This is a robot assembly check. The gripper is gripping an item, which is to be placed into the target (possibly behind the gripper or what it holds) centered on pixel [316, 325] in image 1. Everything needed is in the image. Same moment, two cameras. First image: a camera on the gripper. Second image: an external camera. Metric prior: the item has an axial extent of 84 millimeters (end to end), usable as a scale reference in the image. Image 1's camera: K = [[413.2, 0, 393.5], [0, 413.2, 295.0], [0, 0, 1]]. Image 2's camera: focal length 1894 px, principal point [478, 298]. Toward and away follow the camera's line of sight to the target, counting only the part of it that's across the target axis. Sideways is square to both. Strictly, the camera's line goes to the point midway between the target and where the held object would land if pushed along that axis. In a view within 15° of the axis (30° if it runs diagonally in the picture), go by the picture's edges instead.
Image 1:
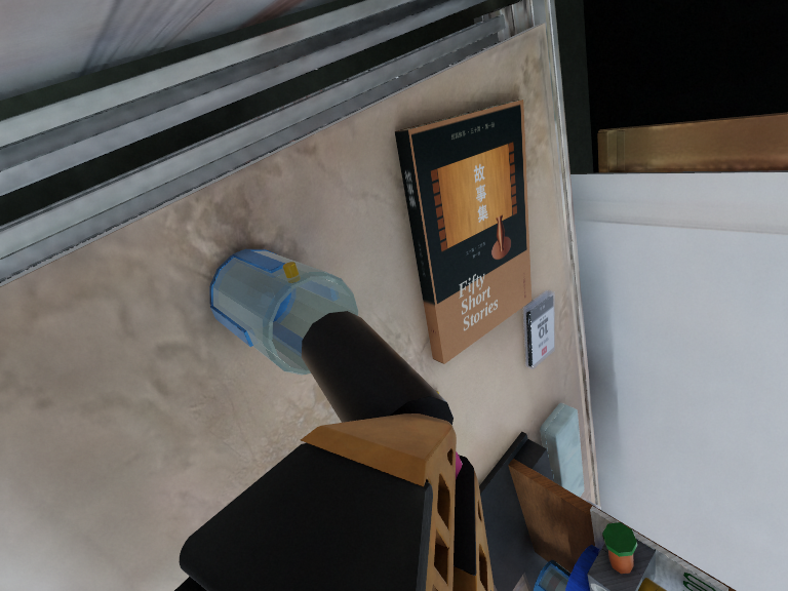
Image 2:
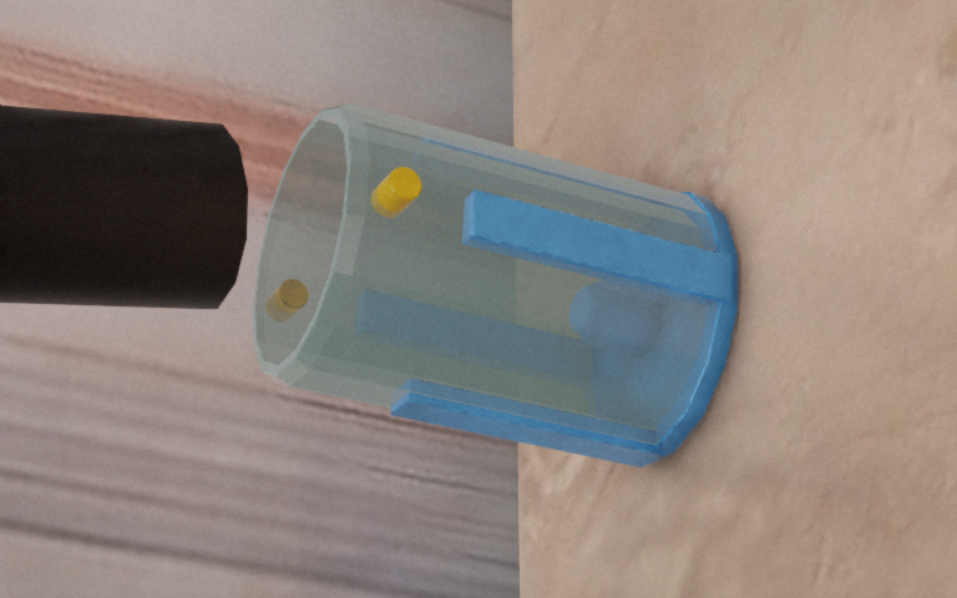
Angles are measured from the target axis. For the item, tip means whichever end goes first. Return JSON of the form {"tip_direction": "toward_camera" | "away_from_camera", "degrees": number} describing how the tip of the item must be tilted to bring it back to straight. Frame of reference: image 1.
{"tip_direction": "toward_camera", "degrees": 4}
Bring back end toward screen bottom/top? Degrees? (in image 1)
Toward screen top, 12°
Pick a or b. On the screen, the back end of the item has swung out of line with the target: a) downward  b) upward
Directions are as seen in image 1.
a
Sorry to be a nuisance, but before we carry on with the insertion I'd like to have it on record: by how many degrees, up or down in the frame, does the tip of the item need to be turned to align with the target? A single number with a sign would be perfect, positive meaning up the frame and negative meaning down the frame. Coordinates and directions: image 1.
-12°
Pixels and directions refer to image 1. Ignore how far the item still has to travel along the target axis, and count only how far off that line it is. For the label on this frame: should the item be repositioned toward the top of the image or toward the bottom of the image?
Top
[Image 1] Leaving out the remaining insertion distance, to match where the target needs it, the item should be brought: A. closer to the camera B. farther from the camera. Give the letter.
A
